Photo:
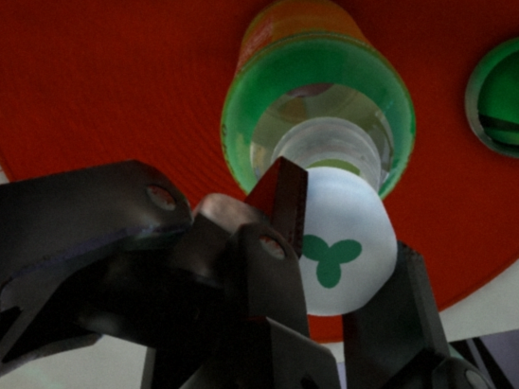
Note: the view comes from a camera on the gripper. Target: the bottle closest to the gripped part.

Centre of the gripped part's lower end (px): [322, 226]
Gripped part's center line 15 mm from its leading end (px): [327, 254]

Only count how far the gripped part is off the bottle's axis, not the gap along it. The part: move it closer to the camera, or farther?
Farther

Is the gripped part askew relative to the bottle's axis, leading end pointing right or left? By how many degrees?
Left, 1°
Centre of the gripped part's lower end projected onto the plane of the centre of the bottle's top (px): [316, 191]
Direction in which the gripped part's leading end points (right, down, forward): [-0.01, -0.33, 0.95]
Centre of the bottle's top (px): [330, 195]

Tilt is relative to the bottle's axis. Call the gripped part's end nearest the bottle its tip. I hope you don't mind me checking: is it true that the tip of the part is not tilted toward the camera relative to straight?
Yes
